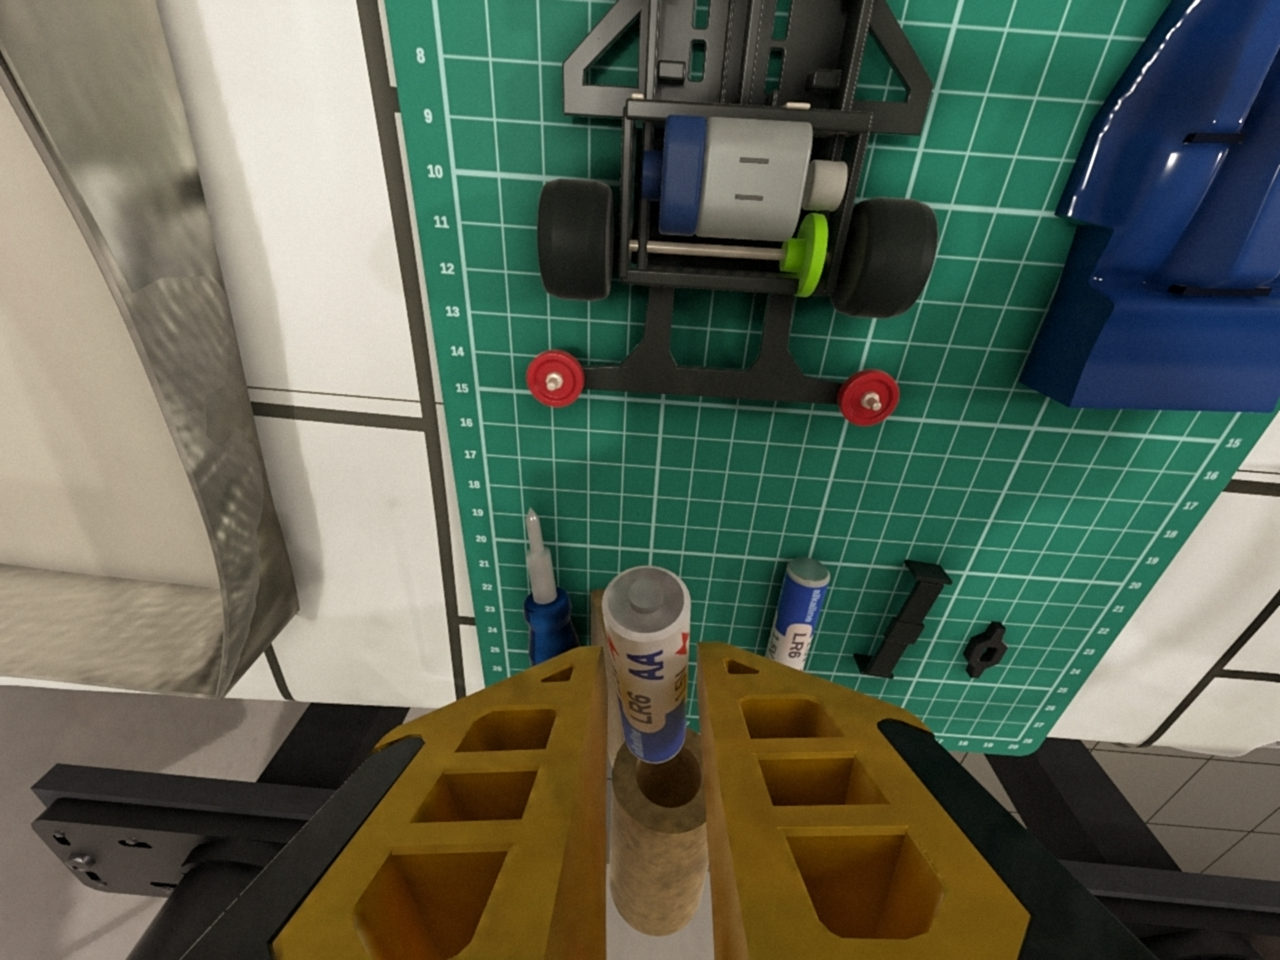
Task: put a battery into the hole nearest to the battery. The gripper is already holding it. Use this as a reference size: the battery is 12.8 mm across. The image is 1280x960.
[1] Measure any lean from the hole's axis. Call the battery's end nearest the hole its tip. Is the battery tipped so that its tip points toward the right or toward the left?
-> Its tip points toward the right.

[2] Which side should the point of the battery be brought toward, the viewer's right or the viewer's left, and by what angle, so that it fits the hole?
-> The viewer's left, 3.1°

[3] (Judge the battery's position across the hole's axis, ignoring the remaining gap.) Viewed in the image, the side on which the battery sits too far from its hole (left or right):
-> Left

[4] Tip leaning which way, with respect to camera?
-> Away from the camera.

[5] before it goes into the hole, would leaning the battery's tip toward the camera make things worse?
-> no

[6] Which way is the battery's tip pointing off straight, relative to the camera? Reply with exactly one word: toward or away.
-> away

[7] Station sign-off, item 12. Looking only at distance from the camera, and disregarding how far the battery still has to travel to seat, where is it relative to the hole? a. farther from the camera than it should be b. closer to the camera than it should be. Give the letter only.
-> b
